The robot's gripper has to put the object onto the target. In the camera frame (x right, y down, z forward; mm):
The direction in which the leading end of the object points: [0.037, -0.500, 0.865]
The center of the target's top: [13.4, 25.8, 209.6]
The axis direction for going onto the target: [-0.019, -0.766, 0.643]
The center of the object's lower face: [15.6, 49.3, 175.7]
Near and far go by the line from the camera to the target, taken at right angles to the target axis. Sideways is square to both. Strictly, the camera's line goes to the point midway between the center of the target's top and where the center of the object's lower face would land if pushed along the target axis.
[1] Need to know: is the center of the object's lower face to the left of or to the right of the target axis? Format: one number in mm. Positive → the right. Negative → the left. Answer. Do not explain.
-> +2

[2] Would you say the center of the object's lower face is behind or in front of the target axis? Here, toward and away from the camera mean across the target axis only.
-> in front

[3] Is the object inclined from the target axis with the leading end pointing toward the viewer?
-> no

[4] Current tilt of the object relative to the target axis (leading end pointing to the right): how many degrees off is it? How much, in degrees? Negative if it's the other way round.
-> +1
